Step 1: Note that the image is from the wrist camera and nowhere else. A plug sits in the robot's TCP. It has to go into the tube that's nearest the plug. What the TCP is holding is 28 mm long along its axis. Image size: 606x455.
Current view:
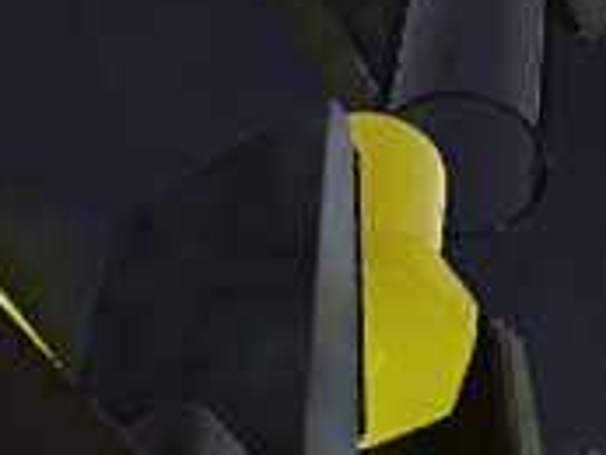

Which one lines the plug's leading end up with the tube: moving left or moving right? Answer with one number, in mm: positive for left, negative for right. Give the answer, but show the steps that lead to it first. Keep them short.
Leading end at (367, 175), tube at (455, 169)
Gap along the axis ≈ 1.4 mm
Pushed straight in, it lands at (369, 168)
Its miss has a component of 86.0 px left
Scale that way ≈ 9.69 px/mm
Offset = 86.0 / 9.69 = 8.9 mm
Final answer: -8.9
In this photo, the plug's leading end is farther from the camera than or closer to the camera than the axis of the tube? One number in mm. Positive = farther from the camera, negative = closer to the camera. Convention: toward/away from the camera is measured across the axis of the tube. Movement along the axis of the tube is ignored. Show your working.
Leading end at (367, 175), tube at (455, 169)
Gap along the axis ≈ 1.4 mm
Pushed straight in, it lands at (369, 168)
Its miss has a component of 10.4 px farther from the camera
Scale that way ≈ 7.86 px/mm
Offset = 10.4 / 7.86 = 1.3 mm
Final answer: 1.3
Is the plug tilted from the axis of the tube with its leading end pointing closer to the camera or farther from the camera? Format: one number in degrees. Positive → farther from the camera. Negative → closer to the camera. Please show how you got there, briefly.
If it were straight, the plug would be seen about 36° from end-on
It's seen about 36° from end-on
Its back end leans 36 - 36 = 0°
Final answer: 0
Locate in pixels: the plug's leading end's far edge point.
(360, 236)
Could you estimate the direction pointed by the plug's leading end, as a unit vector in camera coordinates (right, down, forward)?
[0.17, -0.63, 0.76]
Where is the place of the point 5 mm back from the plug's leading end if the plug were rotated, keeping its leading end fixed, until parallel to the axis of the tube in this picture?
(362, 204)
